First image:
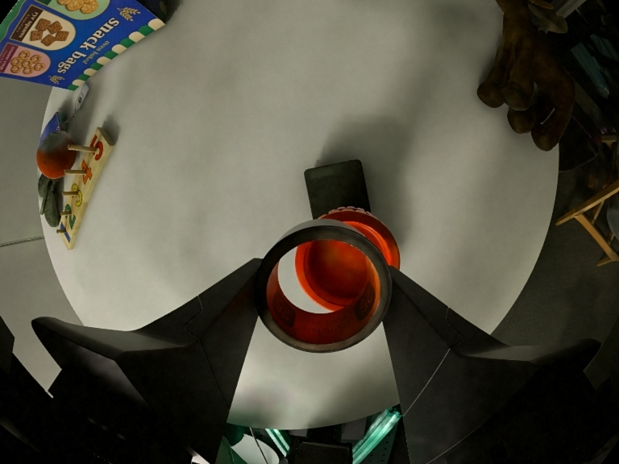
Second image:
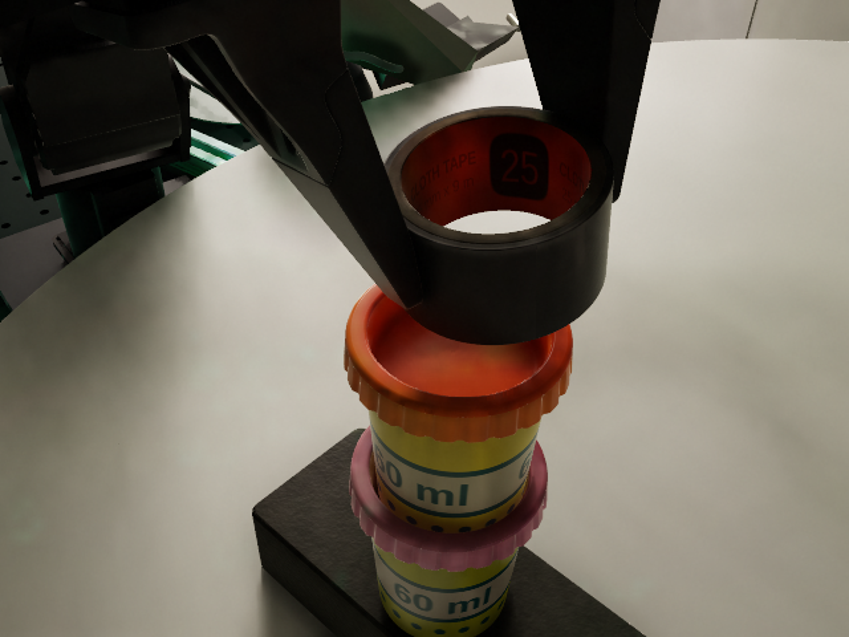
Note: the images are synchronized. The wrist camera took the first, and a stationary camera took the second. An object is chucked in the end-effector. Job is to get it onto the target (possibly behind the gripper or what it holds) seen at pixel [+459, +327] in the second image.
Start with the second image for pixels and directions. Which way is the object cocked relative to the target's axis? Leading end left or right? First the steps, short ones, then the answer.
Leading end at (497, 267)
20 mm back along its center line: (494, 193)
If it were straight, that would be at (504, 188)
The difference has a component of 10.1 px left
At about 5.01 px/mm, that's 10.1 / 5.01 = 2.0 mm
Its rear end leans asin(2.0 / 20) = 6° that way, so its leading end points right
Final answer: right
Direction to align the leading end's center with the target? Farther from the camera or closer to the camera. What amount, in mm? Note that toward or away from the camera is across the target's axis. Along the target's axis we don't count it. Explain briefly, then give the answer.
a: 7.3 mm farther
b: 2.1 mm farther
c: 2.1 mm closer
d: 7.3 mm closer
The second image: leading end at (497, 267), target at (459, 327)
The first image: leading end at (322, 273), target at (347, 265)
Let g be the gap along the axis, d the offset away from the second image's camera, and s the offset to the right in the second image
s ≈ 7.4 mm
In the second image it looks 13.5 mm out along the axis: 0.74 g + 0.67 d - 0.02 s = 13.5
In the first image it looks -10.4 mm across the axis (right is positive): -0.67 d - 0.74 s = -10.4
Solving: g = 11.8 mm, d = 7.3 mm
Final answer: d
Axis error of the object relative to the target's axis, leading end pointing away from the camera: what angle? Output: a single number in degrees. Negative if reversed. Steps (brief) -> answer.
If it were straight, the object would be seen about 52° from end-on
It's seen about 48° from end-on
Its rear end leans 52 - 48 = 4° closer to the camera, so its leading end points farther from the camera
Final answer: +4
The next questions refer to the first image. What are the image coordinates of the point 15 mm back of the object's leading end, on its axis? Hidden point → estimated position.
(323, 285)
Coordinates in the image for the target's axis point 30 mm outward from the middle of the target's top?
(347, 287)
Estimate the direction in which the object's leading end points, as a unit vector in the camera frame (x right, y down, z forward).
[0.02, -0.14, 0.99]
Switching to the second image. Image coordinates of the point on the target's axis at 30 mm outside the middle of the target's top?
(465, 214)
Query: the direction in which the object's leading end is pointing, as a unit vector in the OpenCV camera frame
[0.09, 0.70, 0.71]
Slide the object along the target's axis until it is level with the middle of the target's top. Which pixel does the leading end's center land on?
(494, 308)
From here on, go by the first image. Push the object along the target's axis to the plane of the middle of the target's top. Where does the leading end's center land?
(324, 266)
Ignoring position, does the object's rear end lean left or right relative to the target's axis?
right
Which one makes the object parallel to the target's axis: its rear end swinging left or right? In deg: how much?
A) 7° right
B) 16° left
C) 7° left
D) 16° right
C
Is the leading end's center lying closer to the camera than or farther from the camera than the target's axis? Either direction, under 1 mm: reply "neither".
farther
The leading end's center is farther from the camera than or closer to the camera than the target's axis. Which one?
farther
